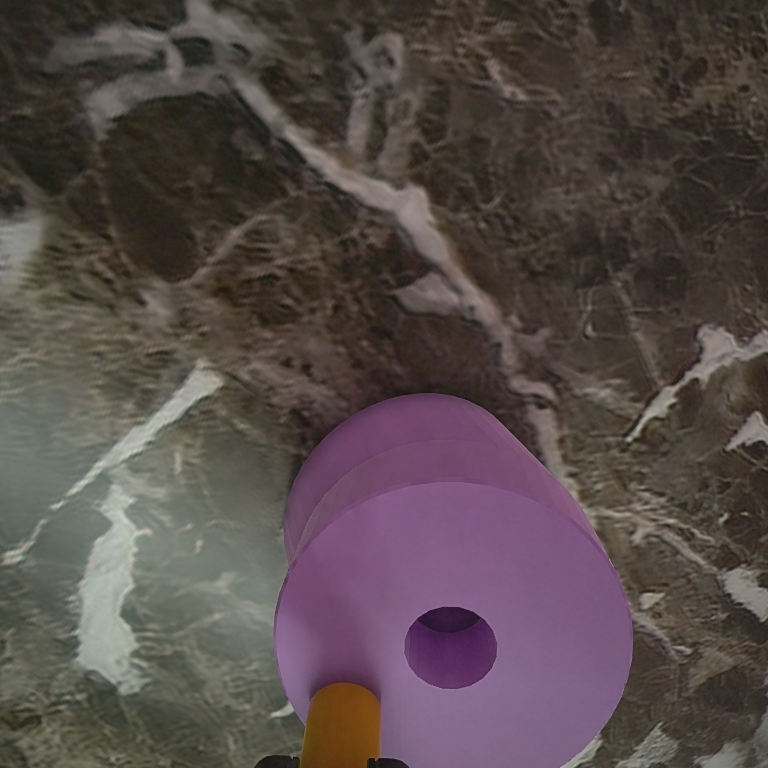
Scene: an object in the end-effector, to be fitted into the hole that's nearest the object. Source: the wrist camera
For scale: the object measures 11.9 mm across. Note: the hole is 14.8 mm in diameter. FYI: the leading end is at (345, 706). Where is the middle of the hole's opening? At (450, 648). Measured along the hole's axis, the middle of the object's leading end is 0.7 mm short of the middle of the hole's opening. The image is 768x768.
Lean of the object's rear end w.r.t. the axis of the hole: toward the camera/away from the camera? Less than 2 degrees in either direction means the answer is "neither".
away
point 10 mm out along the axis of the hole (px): (452, 688)

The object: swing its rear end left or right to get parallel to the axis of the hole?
left

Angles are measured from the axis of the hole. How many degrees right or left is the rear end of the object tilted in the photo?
3° right.
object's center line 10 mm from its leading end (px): (341, 756)
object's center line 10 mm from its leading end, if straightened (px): (337, 750)
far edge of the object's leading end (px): (343, 735)
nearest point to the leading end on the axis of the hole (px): (450, 650)

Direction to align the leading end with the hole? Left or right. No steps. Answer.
right

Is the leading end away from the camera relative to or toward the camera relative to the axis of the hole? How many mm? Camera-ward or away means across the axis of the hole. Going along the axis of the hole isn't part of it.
11.9 mm away

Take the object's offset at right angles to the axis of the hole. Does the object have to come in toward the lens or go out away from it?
in
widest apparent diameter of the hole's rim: 93 px
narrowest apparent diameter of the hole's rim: 82 px
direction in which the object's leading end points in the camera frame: [0.01, -0.32, 0.95]
